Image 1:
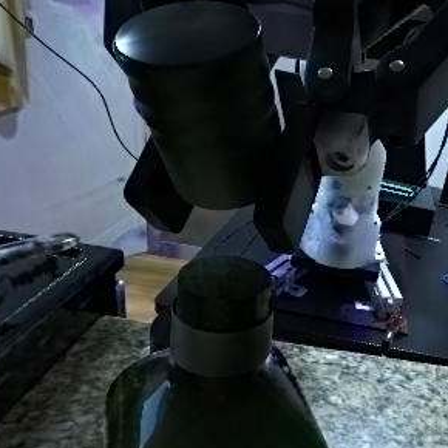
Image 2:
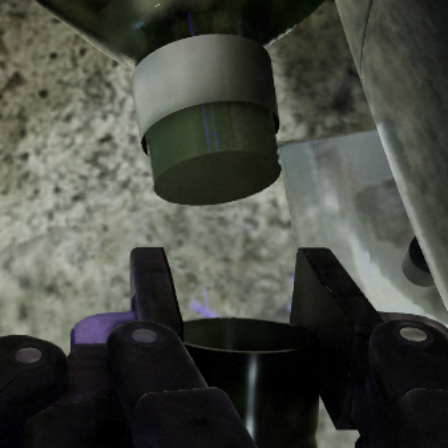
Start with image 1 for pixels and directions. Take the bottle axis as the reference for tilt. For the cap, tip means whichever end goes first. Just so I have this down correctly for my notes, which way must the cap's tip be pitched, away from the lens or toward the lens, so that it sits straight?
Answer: Toward

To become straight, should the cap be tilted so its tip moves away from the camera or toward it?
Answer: It should be tilted so its tip moves toward the camera.

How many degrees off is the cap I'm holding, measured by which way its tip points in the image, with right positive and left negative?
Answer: 16°

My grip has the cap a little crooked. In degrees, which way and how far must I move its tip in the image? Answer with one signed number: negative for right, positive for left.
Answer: 16°

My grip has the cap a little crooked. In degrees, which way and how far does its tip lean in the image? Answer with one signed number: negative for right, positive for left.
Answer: -16°
